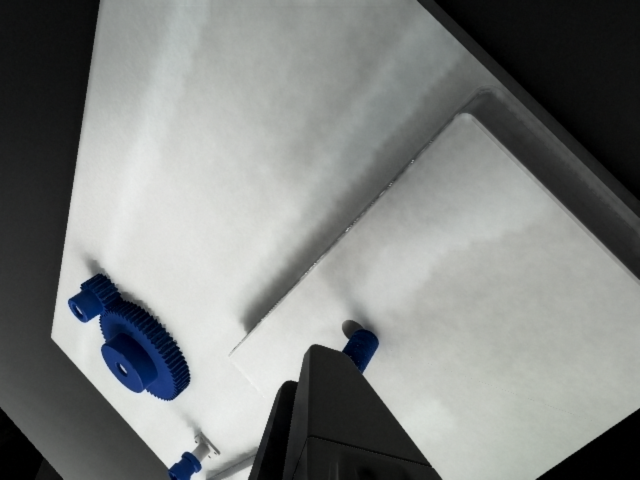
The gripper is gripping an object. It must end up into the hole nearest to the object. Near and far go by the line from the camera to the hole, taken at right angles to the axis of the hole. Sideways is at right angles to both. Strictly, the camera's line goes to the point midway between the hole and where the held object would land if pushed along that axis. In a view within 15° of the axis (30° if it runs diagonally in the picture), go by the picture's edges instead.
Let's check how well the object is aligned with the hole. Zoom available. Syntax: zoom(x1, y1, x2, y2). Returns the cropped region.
zoom(300, 290, 400, 390)
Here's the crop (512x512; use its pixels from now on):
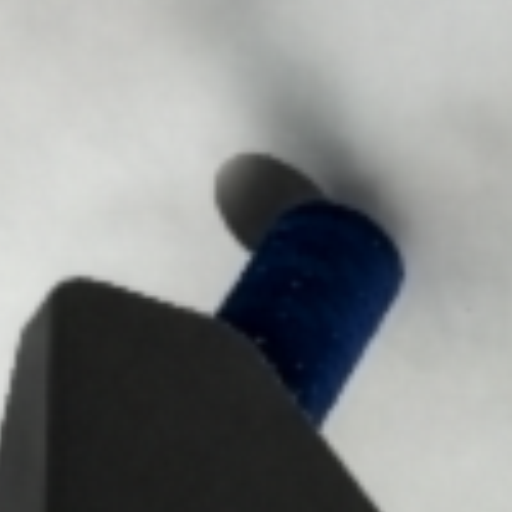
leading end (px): [337, 256]
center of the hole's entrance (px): [278, 217]
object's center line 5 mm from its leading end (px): [306, 306]
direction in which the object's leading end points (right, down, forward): [0.43, -0.41, 0.81]
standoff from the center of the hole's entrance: 1 mm
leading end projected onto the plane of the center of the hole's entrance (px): [348, 243]
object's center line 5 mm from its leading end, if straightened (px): [292, 310]
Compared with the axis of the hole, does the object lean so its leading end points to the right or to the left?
left
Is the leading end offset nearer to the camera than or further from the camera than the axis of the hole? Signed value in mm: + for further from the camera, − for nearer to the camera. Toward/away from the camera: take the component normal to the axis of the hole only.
-3
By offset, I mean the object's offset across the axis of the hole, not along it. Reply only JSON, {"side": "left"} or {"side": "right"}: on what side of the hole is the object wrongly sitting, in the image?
{"side": "right"}
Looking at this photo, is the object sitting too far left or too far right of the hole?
It's sitting too far right.
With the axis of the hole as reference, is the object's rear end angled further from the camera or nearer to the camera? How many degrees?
11 deg nearer
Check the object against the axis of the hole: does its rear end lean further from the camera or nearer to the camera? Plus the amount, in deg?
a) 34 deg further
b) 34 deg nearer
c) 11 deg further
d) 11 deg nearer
d
